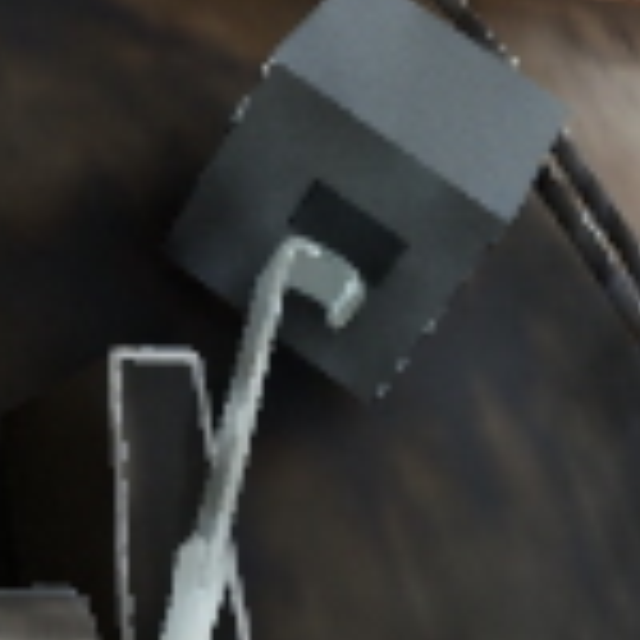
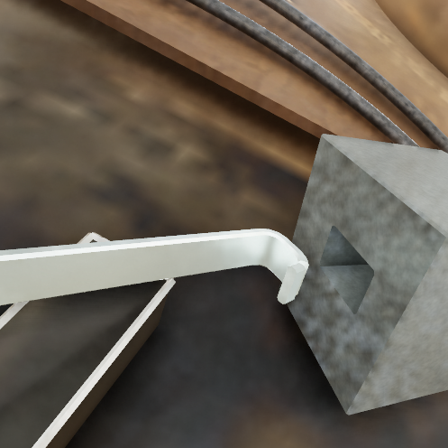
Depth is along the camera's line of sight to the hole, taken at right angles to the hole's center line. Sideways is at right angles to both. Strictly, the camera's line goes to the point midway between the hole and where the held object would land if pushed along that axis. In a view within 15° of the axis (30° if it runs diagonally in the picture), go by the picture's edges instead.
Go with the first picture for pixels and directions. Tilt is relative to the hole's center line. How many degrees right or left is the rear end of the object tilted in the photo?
14.7° right.
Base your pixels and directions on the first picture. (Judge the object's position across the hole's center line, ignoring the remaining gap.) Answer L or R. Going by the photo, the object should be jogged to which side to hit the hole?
R
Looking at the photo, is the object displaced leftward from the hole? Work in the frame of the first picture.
Yes
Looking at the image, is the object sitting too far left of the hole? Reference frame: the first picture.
Yes
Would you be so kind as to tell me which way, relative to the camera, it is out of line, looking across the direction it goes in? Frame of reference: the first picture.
Toward the camera
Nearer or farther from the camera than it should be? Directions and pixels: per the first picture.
nearer
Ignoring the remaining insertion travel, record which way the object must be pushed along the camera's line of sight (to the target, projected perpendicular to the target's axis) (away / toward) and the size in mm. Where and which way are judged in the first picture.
Away, 1.5 mm
